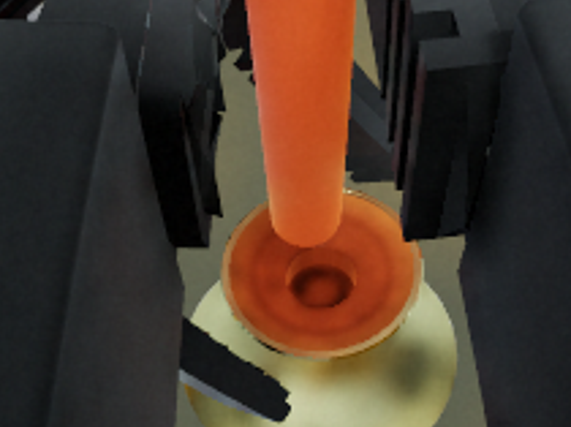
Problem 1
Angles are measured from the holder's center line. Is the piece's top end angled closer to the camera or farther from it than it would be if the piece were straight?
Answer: It's angled closer to the camera.
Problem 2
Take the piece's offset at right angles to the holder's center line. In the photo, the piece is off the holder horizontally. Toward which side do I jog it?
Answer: The right side
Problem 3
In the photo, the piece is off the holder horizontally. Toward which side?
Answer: The left side
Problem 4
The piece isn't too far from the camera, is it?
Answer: Yes, it is.
